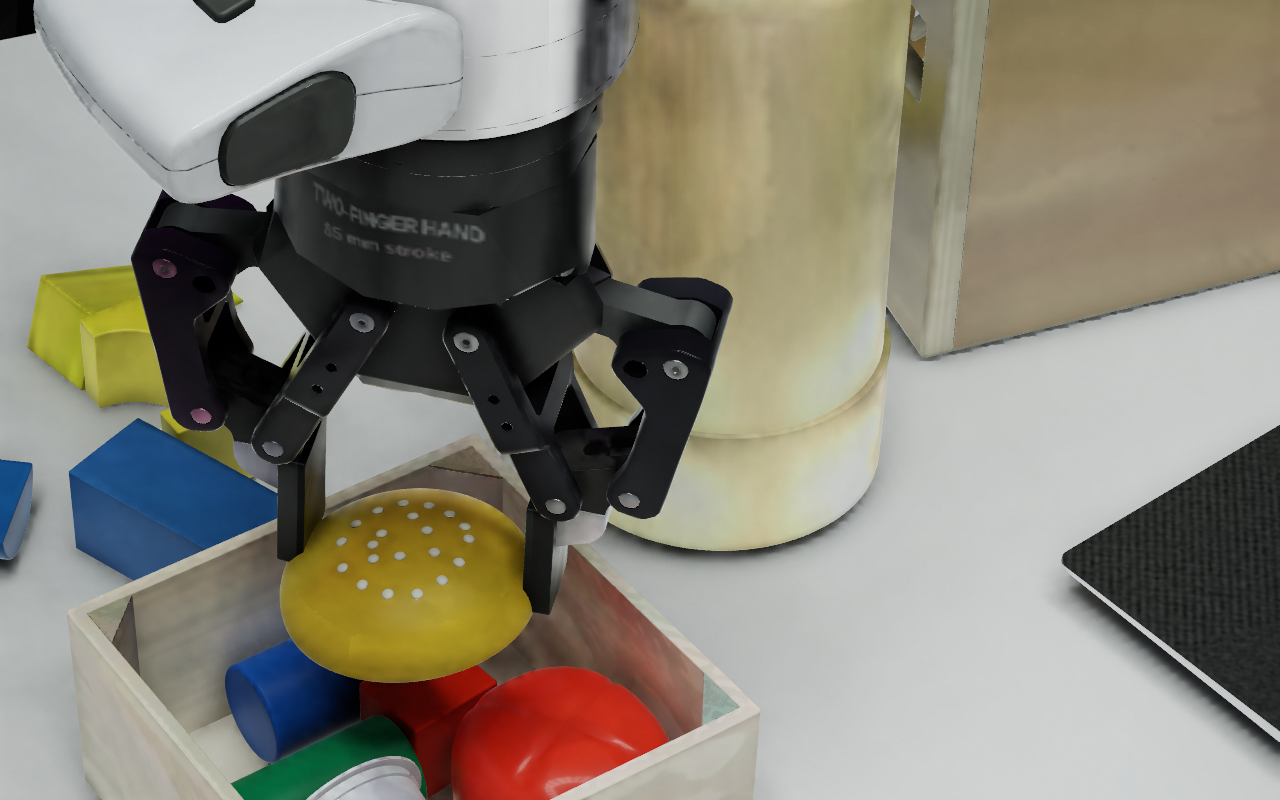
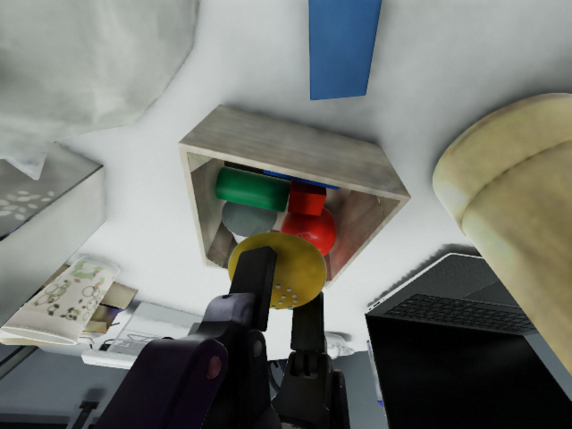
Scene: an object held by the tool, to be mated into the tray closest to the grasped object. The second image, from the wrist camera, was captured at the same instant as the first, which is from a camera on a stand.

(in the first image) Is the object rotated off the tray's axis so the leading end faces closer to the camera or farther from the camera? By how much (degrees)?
Closer, 6 deg
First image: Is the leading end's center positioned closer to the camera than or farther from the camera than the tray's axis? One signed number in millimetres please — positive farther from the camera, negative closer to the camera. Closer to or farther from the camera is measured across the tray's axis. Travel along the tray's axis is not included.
+0.2
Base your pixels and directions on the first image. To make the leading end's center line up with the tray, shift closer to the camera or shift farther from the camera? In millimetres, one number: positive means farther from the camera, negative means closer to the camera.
-0.2
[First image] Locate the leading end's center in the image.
(411, 604)
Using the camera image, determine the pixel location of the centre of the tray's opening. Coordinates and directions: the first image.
(409, 660)
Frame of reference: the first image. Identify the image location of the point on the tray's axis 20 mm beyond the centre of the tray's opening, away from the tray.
(408, 604)
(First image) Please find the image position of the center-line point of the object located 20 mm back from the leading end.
(403, 542)
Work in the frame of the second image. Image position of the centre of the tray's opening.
(279, 241)
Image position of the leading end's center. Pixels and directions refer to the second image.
(278, 265)
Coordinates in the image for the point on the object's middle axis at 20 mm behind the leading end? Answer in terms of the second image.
(274, 291)
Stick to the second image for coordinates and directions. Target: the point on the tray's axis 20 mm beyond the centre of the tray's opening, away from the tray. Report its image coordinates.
(277, 265)
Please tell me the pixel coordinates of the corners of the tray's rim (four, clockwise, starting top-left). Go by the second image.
(186, 151), (403, 201), (326, 286), (206, 265)
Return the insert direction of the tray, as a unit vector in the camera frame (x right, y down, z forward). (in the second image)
[0.08, -0.71, 0.69]
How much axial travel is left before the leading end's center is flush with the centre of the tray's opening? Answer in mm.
19.8 mm
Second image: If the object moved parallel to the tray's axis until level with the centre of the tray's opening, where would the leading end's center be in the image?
(280, 242)
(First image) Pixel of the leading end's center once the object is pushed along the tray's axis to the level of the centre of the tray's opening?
(412, 659)
